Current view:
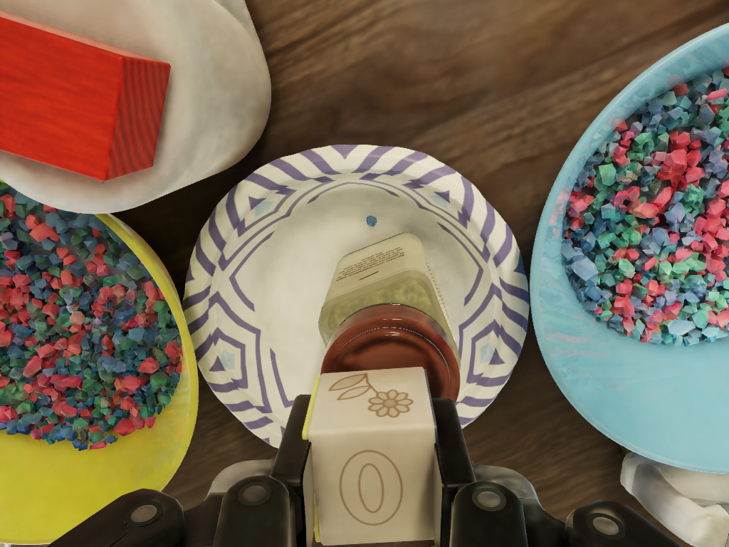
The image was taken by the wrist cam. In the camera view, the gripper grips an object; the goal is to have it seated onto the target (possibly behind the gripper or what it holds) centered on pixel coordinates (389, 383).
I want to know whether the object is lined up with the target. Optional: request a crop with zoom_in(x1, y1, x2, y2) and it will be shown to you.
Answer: zoom_in(240, 240, 500, 500)
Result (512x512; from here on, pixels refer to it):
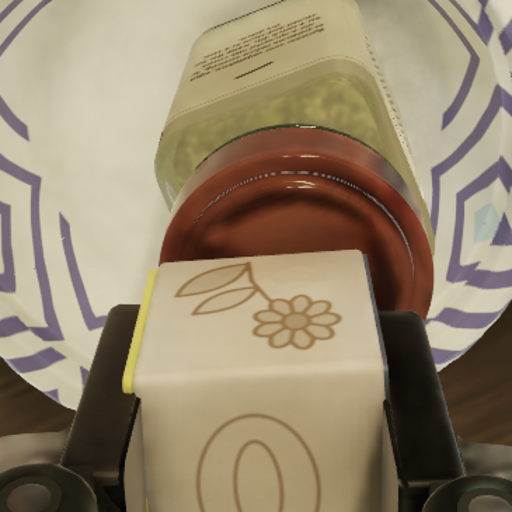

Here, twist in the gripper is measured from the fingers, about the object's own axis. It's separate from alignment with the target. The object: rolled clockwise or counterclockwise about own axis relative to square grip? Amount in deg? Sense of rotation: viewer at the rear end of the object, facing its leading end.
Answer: counterclockwise, 5°

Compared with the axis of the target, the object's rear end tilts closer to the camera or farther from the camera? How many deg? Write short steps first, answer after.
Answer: If it were straight, the object would be seen about 32° from end-on
It's seen about 30° from end-on
Its rear end leans 32 - 30 = 2° closer to the camera, so its leading end points farther from the camera
Final answer: closer, 2°

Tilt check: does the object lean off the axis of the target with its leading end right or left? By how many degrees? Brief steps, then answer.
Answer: Leading end at (265, 352)
20 mm back along its center line: (264, 436)
If it were straight, that would be at (262, 442)
The difference has a component of 2.0 px right
At about 8.2 px/mm, that's 2.0 / 8.2 = 0.2 mm
Its rear end leans asin(0.2 / 20) = 1° that way, so its leading end points left
Final answer: left, 1°

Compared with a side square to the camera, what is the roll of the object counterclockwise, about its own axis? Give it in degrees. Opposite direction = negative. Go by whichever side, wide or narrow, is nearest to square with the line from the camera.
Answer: 5
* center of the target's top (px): (295, 282)
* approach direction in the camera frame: [0.04, -0.30, 0.95]
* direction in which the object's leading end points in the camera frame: [0.02, -0.26, 0.97]

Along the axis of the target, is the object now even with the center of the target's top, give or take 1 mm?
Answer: no
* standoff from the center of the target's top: 20.6 mm
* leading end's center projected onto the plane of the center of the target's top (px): (268, 280)
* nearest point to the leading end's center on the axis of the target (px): (296, 354)
